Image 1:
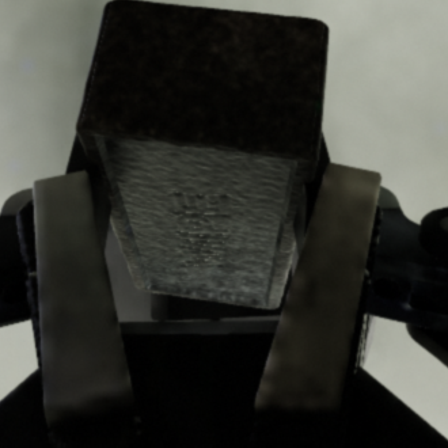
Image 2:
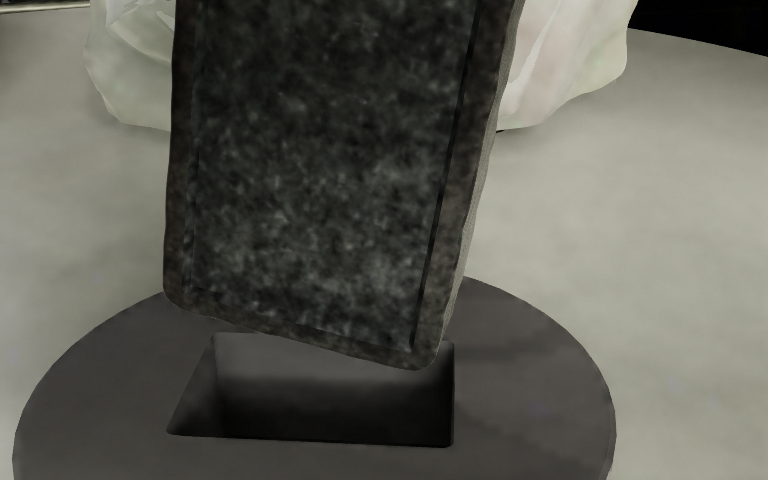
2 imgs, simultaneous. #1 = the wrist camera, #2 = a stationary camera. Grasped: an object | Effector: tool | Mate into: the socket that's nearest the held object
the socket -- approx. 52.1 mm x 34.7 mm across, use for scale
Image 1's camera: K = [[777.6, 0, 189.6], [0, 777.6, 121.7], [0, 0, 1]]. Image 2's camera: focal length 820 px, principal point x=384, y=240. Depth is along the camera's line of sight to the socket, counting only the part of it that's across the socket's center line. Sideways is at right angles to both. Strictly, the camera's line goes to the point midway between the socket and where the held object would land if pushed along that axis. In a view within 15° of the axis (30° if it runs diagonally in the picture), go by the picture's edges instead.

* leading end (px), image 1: x=213, y=256
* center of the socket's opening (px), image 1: x=220, y=270
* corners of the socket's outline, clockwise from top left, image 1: x=152, y=229, x=289, y=220, x=295, y=314, x=150, y=321
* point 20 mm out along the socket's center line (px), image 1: x=211, y=255
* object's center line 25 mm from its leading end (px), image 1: x=212, y=232
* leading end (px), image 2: x=319, y=302
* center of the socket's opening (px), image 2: x=320, y=384
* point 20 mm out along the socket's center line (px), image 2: x=316, y=294
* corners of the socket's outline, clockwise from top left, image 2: x=213, y=331, x=454, y=341, x=454, y=448, x=162, y=435
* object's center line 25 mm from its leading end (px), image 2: x=336, y=177
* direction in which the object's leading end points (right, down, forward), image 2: [-0.15, 0.89, 0.43]
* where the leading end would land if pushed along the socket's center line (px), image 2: x=323, y=384
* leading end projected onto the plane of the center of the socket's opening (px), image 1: x=221, y=270

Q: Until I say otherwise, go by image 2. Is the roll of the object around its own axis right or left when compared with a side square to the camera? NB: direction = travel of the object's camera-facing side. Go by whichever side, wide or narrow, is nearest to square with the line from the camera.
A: left

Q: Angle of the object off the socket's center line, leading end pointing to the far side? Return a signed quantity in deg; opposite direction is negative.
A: +1.0

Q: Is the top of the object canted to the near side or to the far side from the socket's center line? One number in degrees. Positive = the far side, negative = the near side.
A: -1.0

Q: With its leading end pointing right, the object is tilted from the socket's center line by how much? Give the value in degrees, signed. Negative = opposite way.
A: -9.0

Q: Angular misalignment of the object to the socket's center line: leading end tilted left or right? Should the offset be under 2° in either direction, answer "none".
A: left

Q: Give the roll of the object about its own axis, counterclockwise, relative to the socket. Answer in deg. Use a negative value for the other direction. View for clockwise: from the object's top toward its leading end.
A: -8.9

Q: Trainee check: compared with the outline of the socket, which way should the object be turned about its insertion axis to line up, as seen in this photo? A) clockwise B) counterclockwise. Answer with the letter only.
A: B

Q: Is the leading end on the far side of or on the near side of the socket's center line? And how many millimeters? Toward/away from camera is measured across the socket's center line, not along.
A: 0.1 mm to the near side

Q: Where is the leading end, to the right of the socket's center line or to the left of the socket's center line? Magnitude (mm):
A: 0.4 mm right

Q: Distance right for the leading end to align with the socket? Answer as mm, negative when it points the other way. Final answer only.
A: -0.4

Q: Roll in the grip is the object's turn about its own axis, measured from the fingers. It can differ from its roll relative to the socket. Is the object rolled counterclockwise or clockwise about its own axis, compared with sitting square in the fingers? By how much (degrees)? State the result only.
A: 9.1° clockwise
